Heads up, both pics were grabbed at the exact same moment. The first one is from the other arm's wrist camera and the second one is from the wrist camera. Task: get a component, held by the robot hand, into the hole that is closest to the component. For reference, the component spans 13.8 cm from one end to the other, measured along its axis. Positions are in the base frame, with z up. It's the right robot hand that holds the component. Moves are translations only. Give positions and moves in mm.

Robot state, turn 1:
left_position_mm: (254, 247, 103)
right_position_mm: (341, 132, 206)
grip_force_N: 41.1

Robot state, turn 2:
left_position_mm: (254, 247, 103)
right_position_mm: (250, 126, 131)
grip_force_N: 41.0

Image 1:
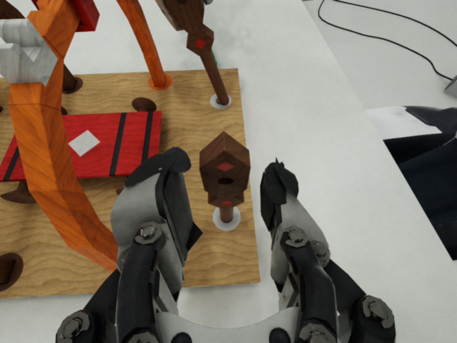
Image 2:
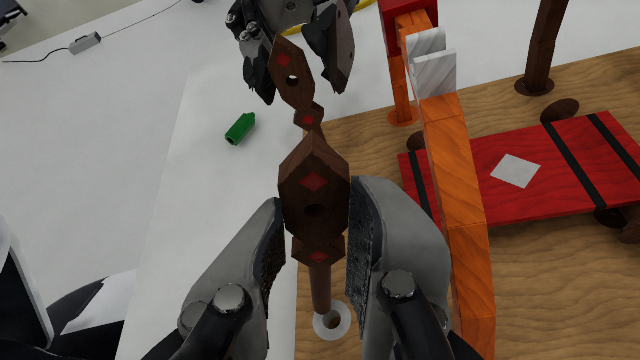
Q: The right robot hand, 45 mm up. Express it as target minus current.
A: (0, 0, 45)

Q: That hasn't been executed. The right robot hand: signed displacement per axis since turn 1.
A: (-91, -6, -75)

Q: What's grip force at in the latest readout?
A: 41.0 N
